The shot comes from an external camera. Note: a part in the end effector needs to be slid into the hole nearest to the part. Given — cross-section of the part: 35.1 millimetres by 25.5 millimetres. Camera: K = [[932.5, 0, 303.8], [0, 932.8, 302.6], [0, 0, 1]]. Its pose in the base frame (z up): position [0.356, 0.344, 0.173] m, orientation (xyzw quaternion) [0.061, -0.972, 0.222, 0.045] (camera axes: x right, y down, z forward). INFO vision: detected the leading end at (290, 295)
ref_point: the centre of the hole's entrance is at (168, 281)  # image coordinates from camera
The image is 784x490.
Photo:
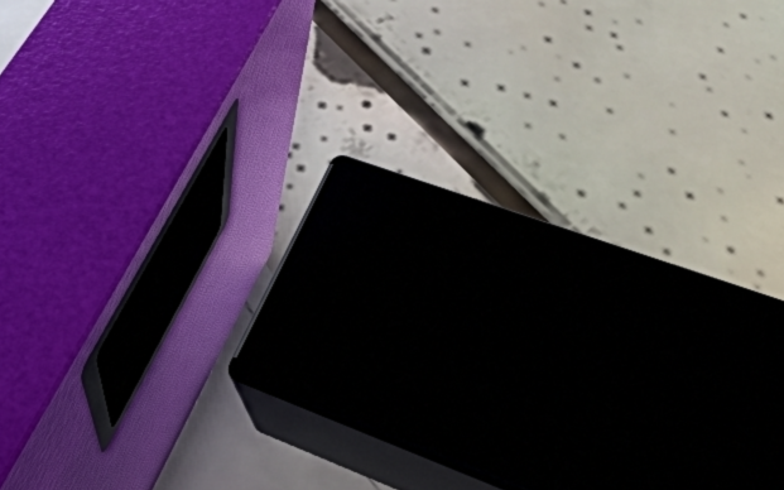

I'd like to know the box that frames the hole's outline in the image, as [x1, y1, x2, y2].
[95, 122, 227, 430]

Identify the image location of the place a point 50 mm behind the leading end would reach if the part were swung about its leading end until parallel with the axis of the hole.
(621, 435)

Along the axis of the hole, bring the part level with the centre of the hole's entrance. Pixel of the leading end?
(174, 245)

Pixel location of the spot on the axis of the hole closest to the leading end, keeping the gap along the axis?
(279, 329)

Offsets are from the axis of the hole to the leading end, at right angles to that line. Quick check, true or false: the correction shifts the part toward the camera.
False

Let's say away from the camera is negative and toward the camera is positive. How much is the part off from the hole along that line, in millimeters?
+5.7 mm

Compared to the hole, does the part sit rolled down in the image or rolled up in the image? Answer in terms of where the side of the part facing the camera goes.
down

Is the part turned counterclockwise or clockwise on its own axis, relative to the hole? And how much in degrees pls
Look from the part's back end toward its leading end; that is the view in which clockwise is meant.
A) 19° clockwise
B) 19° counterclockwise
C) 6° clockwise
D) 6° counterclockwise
D

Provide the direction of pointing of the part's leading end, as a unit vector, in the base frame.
[0.93, -0.32, -0.18]

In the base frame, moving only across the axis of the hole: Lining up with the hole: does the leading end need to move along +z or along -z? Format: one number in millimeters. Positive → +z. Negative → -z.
-7.4

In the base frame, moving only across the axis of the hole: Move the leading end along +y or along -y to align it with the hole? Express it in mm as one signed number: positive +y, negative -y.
2.2

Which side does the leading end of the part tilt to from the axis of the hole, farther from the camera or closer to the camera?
farther

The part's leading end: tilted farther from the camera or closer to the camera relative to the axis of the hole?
farther

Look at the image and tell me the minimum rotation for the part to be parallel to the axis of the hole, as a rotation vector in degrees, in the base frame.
[-3, -10, 2]
